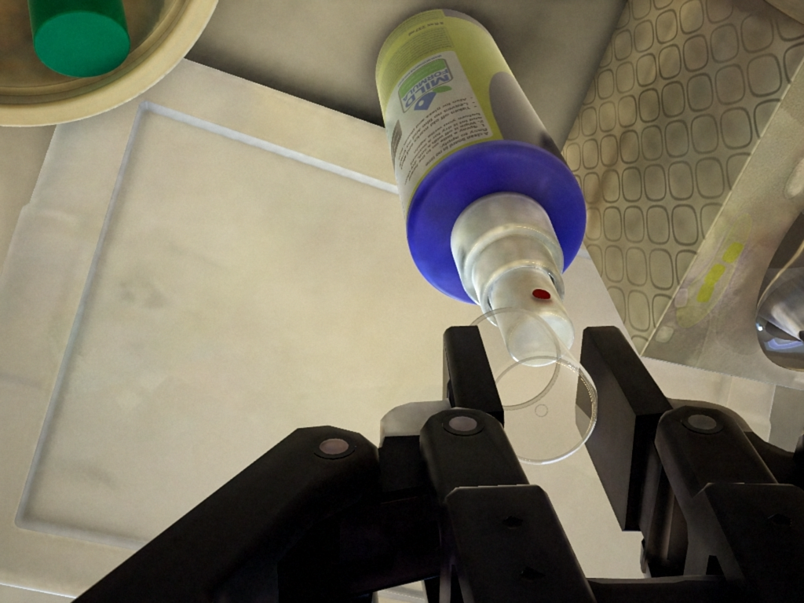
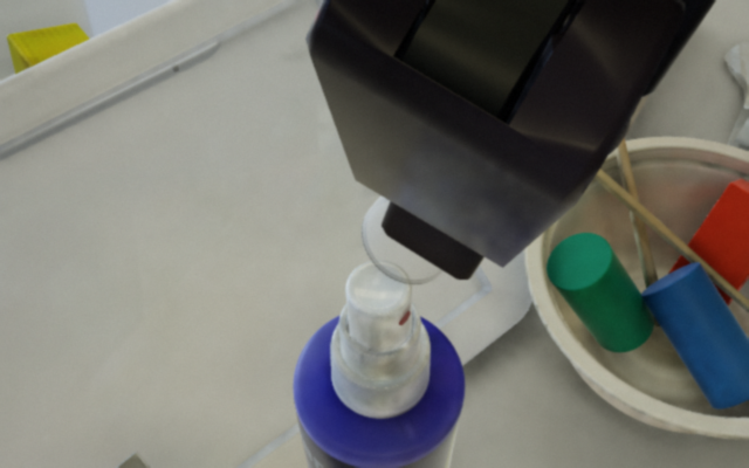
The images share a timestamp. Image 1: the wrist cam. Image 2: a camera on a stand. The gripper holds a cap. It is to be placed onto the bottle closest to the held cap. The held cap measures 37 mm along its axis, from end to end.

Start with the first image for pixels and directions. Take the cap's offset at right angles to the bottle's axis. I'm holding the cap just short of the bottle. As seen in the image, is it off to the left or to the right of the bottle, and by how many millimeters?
To the left, 8.2 mm
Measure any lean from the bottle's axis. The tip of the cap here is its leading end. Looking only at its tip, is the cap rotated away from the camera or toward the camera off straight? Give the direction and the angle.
Away from the camera, 22°
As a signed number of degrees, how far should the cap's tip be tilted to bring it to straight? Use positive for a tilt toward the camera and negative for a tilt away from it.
+22°
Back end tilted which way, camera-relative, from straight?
Toward the camera.
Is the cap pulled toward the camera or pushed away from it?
pulled
